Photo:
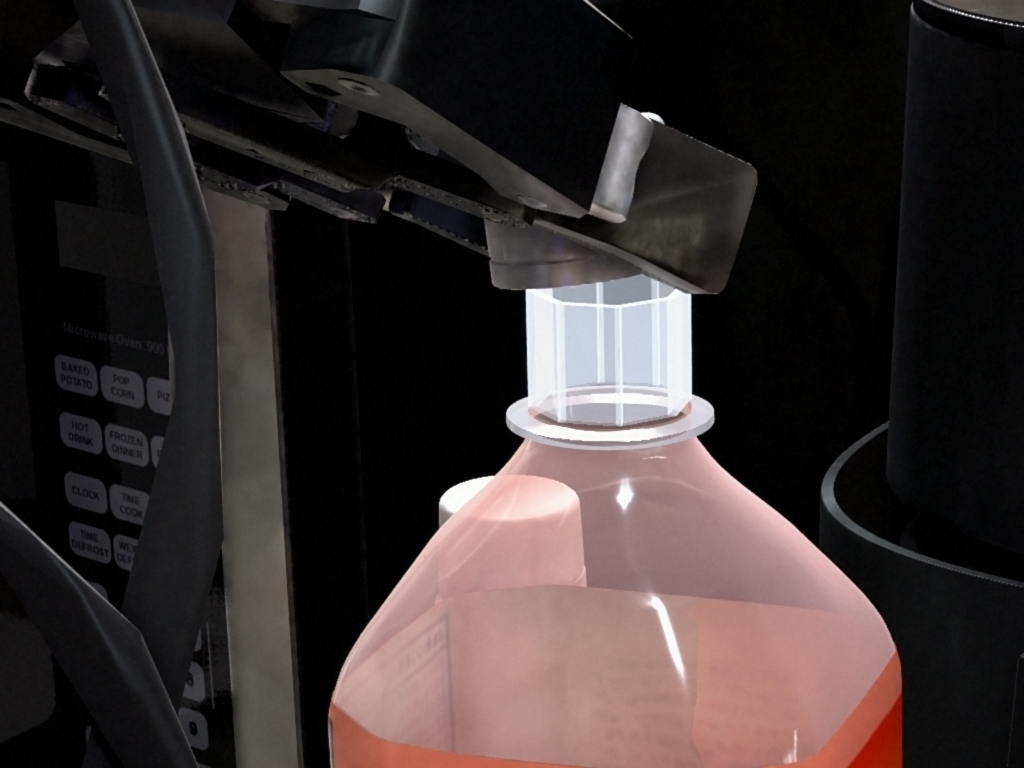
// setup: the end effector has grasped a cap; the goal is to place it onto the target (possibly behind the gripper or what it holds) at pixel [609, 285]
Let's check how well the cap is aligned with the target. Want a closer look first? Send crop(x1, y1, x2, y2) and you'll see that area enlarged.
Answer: crop(380, 60, 770, 450)
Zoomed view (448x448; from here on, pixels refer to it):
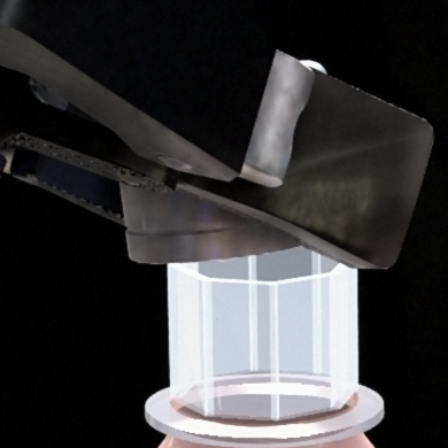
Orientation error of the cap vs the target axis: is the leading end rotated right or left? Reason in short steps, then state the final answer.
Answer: Leading end at x=243, y=244
10 mm back along its center line: x=231, y=173
If it were straight, that would be at x=241, y=174
The difference has a component of 9.7 px left
At about 7.23 px/mm, that's 9.7 / 7.23 = 1.3 mm
Its top leans asin(1.3 / 10) = 7° that way, so its leading end points right
Final answer: right
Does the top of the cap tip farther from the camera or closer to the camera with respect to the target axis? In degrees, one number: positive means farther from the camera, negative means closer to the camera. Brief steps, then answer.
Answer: If it were straight, the cap would be seen about 75° from end-on
It's seen about 82° from end-on
Its top leans 82 - 75 = 7° farther from the camera, so its leading end points closer to the camera
Final answer: +7
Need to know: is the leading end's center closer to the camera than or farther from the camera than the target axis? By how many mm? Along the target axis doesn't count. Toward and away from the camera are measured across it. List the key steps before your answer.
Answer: Leading end at x=243, y=244, target at x=263, y=259
Gap along the axis ≈ 3.0 mm
Pushed straight on, it lands at x=244, y=265
Its miss has a component of 5.5 px closer to the camera
Scale that way ≈ 1.86 px/mm
Offset = 5.5 / 1.86 = 3.0 mm
Final answer: 3.0 mm closer
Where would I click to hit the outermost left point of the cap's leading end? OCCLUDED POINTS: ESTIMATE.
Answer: x=129, y=263
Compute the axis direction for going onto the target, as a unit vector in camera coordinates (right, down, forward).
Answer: [0.04, 0.96, 0.29]
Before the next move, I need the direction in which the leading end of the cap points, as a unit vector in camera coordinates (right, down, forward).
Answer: [0.17, 0.97, 0.16]
